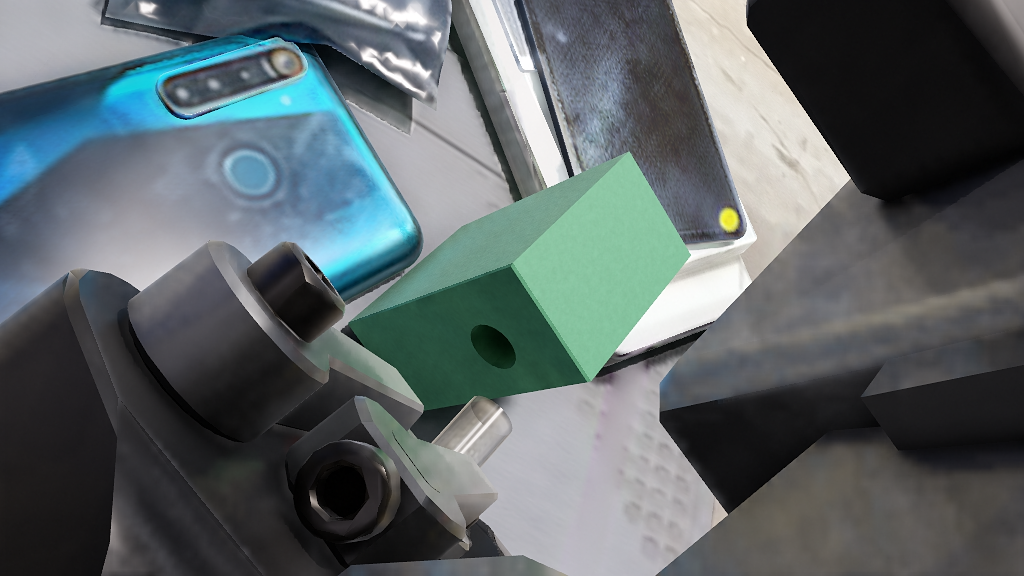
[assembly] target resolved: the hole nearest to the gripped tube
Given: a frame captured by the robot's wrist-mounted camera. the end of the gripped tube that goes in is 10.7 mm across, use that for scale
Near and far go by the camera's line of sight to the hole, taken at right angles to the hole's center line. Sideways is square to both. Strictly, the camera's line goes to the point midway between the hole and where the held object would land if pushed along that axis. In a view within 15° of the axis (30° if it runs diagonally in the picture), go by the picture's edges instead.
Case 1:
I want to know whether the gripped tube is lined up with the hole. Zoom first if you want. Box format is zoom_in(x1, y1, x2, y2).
zoom_in(400, 300, 620, 520)
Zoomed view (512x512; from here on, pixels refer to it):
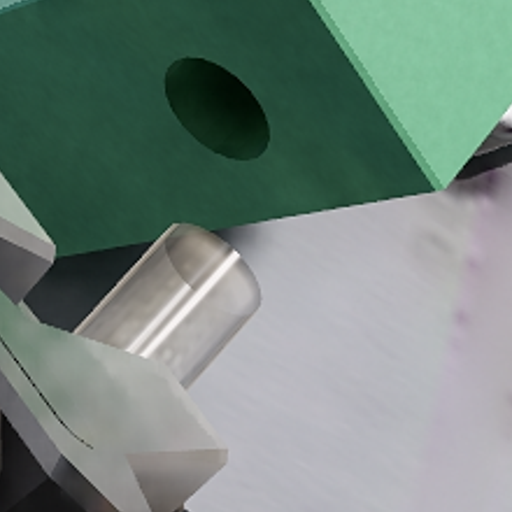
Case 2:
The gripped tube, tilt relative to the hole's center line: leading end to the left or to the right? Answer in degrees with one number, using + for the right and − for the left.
0.3
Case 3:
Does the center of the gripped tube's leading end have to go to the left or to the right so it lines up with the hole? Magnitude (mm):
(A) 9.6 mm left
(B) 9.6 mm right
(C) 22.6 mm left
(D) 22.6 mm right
A
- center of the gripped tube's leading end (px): (212, 269)
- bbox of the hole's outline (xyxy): [164, 57, 269, 160]
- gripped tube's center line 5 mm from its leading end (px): (178, 307)
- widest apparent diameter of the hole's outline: 128 px
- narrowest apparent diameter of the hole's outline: 73 px
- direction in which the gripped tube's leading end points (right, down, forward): [0.58, -0.57, 0.58]
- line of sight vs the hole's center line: 55.2 degrees
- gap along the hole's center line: 13.4 mm
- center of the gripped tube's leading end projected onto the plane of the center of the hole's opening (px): (294, 176)
